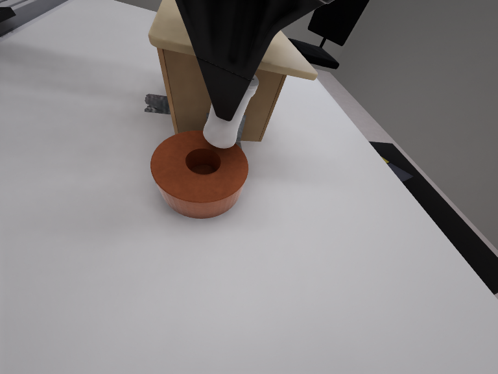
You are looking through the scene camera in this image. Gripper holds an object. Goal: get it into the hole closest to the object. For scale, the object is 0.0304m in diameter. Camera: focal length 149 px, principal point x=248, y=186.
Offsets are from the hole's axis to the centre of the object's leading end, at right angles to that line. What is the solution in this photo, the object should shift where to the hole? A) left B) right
A

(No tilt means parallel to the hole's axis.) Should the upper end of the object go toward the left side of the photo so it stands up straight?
Yes

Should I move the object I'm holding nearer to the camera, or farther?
I should move it nearer.

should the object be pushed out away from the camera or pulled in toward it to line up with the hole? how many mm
pulled in toward the camera, 18 mm
